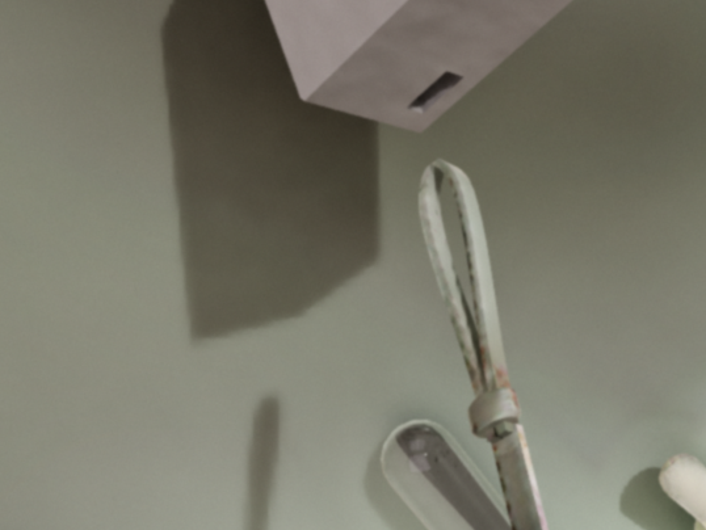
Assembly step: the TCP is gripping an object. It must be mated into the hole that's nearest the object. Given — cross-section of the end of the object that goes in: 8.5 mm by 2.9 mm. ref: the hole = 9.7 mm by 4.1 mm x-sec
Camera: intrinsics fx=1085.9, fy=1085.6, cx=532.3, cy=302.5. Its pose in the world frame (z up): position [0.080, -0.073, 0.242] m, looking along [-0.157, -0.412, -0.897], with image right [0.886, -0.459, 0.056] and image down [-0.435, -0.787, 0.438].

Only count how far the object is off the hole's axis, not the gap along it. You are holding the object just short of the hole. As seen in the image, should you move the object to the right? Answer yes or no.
Yes

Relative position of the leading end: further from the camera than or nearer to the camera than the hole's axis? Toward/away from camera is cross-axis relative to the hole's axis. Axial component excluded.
nearer

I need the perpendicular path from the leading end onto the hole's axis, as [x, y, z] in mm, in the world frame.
[2.5, -5.1, -5.1]

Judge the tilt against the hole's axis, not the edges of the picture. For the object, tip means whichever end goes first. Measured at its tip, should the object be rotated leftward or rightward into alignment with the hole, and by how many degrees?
Leftward, 6.6°

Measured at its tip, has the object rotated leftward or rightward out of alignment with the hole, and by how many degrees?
Rightward, 6.6°

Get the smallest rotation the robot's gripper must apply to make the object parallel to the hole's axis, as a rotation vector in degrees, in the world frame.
[10, 3, 3]

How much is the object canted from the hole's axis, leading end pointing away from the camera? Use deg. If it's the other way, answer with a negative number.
9.1

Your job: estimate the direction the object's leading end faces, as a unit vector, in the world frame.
[0.08, 0.57, -0.82]

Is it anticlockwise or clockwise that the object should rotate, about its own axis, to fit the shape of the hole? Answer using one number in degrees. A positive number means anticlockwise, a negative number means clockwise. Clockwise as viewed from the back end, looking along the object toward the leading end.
1.3
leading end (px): (438, 167)
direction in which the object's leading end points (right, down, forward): [-0.23, -0.84, 0.49]
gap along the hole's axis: 16.1 mm
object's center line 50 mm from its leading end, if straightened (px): (565, 481)
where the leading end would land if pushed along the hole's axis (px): (402, 80)
